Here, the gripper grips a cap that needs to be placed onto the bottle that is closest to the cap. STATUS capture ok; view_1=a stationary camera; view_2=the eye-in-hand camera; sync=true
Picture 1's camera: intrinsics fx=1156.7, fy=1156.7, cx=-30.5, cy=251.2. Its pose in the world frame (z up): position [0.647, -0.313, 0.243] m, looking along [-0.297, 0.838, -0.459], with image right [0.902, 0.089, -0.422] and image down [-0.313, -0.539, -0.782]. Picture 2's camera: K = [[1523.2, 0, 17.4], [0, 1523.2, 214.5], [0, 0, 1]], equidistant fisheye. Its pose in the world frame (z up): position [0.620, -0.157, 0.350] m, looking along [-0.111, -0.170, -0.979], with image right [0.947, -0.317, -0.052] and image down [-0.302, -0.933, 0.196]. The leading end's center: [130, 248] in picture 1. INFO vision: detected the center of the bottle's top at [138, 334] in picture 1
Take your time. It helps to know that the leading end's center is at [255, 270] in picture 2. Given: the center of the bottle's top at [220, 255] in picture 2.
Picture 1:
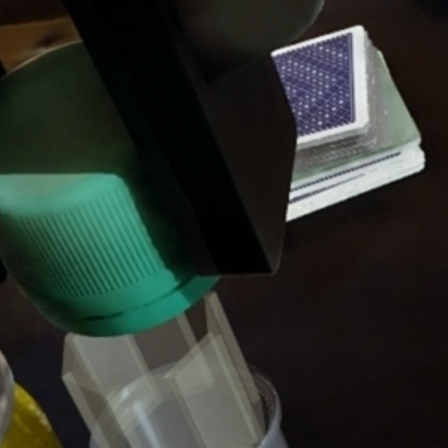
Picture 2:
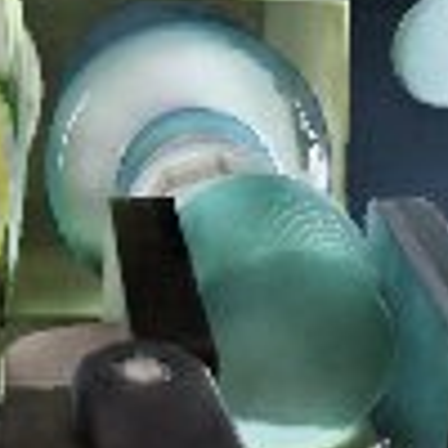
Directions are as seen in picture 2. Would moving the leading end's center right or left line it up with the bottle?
Left
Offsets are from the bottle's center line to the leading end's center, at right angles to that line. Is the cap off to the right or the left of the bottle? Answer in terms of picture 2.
It's off to the right.
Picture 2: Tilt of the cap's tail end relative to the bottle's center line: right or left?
Right
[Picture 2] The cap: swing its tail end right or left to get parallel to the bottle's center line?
Left
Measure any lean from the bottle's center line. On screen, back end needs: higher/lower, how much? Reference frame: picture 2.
Higher, 12°
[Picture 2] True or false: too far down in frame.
False
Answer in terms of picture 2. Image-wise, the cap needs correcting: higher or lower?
Lower
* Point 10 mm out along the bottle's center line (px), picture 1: [107, 269]
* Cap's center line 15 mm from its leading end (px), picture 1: [80, 156]
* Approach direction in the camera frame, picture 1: [0.42, 0.78, 0.46]
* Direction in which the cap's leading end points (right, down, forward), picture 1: [0.43, 0.64, 0.64]
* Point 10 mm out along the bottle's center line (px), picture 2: [226, 274]
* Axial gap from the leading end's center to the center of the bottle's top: 11.8 mm
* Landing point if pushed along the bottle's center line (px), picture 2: [246, 248]
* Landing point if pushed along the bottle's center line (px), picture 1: [166, 327]
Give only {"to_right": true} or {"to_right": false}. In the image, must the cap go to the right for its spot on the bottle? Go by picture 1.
{"to_right": false}
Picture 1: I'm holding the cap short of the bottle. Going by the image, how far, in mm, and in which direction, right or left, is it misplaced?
3.3 mm, right
